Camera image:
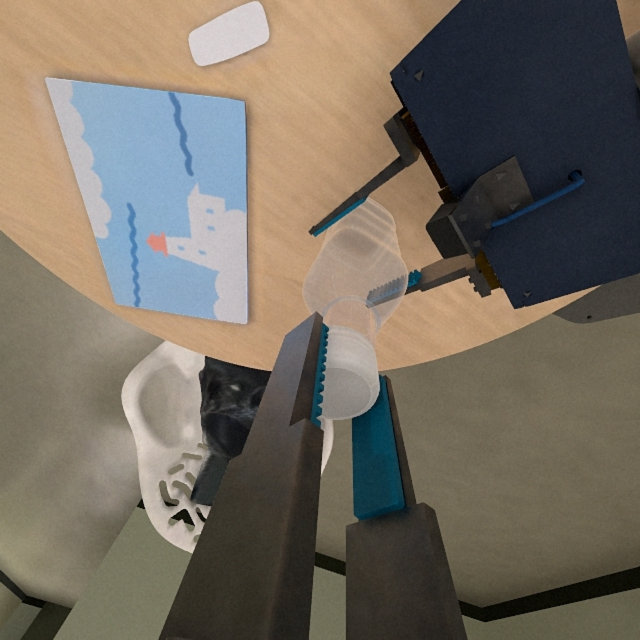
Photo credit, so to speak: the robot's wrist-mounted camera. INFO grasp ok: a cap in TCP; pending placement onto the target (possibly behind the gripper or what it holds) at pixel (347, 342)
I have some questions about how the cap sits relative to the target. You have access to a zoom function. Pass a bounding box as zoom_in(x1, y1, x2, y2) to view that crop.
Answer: zoom_in(270, 250, 430, 410)
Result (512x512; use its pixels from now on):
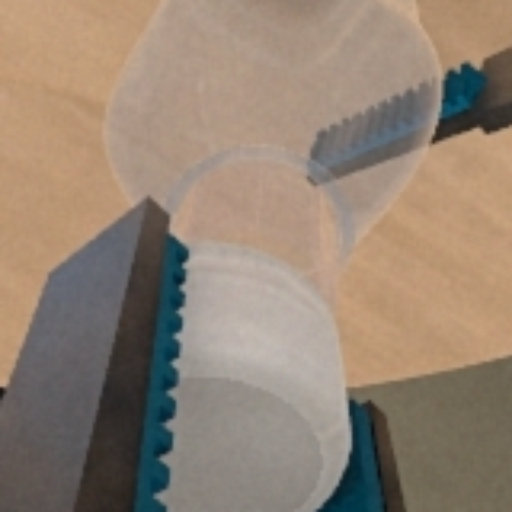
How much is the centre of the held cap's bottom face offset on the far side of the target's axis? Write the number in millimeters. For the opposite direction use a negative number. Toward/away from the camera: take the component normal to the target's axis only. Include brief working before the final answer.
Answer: Leading end at (209, 333), target at (247, 295)
Gap along the axis ≈ 18.4 mm
Pushed straight on, it lands at (222, 254)
Its miss has a component of 37.8 px nearer to the camera
Scale that way ≈ 5.37 px/mm
Offset = 37.8 / 5.37 = 7.0 mm
Answer: -7.0
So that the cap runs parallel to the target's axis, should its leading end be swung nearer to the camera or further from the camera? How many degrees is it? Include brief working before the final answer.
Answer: If it were straight, the cap would be seen about 40° from end-on
It's seen about 41° from end-on
Its rear end leans 41 - 40 = 1° further from the camera, so its leading end points nearer to the camera
Answer: further, 1°
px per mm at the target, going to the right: 6.6
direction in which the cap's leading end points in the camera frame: [0.07, -0.56, 0.83]
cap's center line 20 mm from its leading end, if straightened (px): (192, 447)
